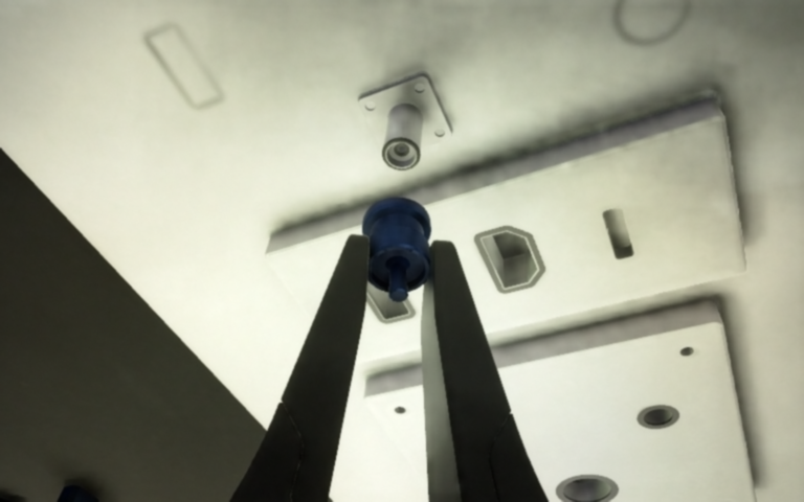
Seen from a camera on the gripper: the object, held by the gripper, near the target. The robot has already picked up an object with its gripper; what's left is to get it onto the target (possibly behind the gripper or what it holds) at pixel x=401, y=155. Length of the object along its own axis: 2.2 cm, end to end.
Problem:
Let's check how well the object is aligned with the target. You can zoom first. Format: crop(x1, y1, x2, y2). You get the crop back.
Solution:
crop(240, 110, 490, 360)
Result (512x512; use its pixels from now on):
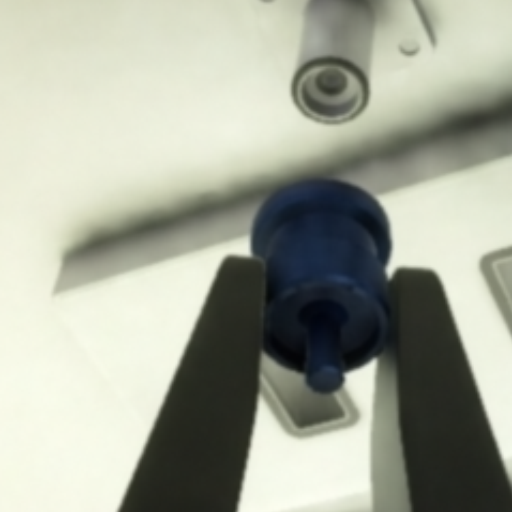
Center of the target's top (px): (330, 93)
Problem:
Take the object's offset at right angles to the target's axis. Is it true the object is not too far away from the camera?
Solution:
No
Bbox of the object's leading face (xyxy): [251, 175, 390, 284]
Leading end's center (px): (320, 231)
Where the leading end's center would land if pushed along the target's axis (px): (329, 159)
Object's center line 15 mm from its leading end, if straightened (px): (309, 330)
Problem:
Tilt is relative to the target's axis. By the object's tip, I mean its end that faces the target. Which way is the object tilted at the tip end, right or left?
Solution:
Left
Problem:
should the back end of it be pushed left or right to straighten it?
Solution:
left
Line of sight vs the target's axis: 33 degrees
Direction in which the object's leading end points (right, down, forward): [-0.02, -0.66, 0.75]
